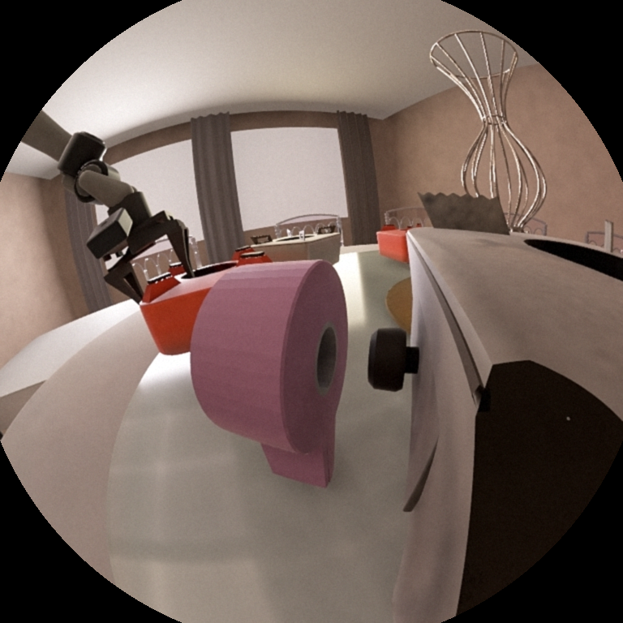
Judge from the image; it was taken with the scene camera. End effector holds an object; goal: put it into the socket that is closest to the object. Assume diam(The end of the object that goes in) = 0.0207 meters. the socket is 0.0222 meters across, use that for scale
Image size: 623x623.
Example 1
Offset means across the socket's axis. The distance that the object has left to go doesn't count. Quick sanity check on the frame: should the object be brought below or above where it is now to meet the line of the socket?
Below
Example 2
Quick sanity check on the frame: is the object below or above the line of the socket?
Above
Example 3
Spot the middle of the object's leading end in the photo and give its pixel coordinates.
(370, 358)
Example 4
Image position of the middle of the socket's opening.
(327, 358)
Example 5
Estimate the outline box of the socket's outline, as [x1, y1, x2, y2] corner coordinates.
[317, 327, 336, 390]
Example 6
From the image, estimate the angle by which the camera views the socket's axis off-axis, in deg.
74
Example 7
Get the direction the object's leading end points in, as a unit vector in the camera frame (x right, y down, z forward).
[-0.93, -0.02, 0.36]
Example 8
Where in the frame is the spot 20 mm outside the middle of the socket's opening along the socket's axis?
(385, 363)
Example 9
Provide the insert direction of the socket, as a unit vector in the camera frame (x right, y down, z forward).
[-0.93, -0.03, 0.36]
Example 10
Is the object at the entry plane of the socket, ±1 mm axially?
No
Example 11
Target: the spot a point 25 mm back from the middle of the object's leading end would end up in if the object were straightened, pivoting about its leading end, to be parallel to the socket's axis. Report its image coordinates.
(446, 361)
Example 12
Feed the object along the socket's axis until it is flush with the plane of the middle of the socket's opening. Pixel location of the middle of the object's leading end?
(327, 354)
